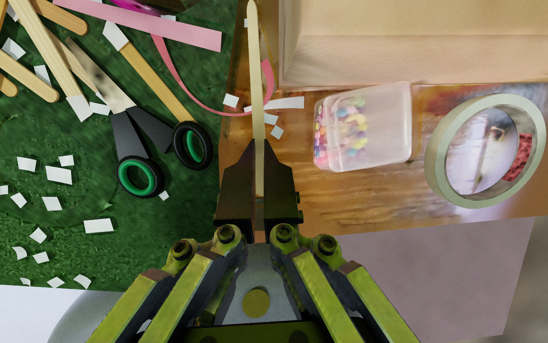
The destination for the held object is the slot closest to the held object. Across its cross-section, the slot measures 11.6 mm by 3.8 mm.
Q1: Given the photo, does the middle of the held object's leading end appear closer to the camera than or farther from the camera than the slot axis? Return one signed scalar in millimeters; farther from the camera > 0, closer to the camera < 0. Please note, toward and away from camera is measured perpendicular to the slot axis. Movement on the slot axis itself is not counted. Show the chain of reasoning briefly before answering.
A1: Leading end at [262, 195], slot at [257, 201]
Gap along the axis ≈ 3.1 mm
Pushed straight in, it lands at [262, 198]
Its miss has a component of 2.9 px farther from the camera
Scale that way ≈ 1.05 px/mm
Offset = 2.9 / 1.05 = 2.8 mm
Final answer: 2.8

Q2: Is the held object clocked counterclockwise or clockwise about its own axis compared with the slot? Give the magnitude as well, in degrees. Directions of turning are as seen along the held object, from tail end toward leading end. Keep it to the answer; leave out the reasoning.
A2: 2 deg clockwise

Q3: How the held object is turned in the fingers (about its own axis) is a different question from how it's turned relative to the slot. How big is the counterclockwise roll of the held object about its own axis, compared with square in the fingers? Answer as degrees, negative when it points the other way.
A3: -6

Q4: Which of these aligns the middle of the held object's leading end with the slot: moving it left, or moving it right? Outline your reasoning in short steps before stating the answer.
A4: Leading end at [262, 195], slot at [257, 201]
Gap along the axis ≈ 3.1 mm
Pushed straight in, it lands at [262, 198]
Its miss has a component of 5.9 px right
Scale that way ≈ 1.31 px/mm
Offset = 5.9 / 1.31 = 4.5 mm
Final answer: Left

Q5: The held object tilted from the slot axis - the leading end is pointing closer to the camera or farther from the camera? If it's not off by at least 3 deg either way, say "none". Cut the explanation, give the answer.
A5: Closer

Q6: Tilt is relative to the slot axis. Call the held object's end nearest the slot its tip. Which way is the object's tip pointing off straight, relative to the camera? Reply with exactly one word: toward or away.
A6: toward
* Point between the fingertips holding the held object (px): [259, 139]
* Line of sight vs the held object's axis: 44 deg
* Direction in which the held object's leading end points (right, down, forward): [0.00, 0.78, 0.63]
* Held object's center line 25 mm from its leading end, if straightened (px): [261, 171]
